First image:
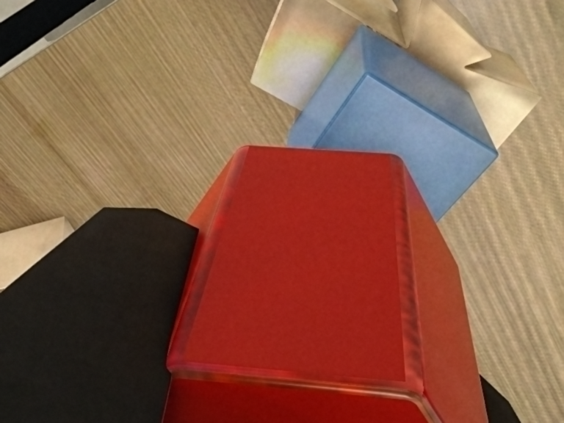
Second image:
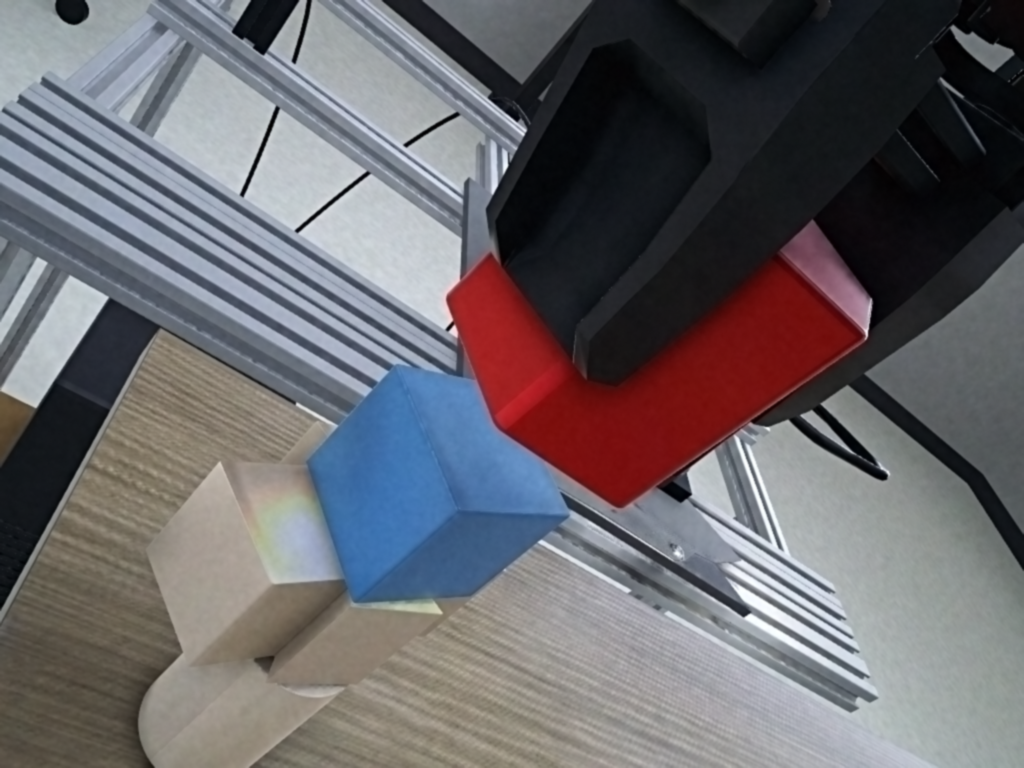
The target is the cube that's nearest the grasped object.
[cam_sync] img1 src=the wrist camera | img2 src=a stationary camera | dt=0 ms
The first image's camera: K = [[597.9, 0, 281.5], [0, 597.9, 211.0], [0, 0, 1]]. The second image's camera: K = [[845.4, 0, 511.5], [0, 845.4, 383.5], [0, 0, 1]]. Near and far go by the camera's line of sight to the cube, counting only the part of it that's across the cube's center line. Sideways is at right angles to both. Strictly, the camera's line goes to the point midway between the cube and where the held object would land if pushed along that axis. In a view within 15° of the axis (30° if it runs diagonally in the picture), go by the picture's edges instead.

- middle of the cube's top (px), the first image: [384, 177]
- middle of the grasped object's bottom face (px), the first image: [313, 253]
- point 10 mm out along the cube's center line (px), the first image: [388, 205]
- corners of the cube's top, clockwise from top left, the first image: [366, 69], [502, 155], [400, 265], [275, 197]
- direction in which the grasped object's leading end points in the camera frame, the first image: [0.11, -0.58, 0.81]
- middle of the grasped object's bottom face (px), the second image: [556, 381]
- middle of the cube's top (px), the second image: [486, 440]
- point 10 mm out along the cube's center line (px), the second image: [522, 406]
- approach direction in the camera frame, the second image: [-0.64, 0.62, 0.45]
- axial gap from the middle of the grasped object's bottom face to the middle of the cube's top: 23.7 mm
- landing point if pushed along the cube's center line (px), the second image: [460, 470]
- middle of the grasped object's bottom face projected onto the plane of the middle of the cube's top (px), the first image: [318, 179]

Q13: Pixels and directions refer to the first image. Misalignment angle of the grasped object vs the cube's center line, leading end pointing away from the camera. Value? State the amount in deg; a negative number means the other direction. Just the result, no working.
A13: -2.4

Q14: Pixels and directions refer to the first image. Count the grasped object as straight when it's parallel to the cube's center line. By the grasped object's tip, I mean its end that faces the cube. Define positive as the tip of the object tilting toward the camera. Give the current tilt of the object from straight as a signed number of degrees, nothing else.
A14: 2.4

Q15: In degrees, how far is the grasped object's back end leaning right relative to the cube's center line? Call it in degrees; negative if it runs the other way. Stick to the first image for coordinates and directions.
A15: -1.9

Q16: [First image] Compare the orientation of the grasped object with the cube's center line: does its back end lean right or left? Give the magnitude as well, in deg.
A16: left, 1.9°
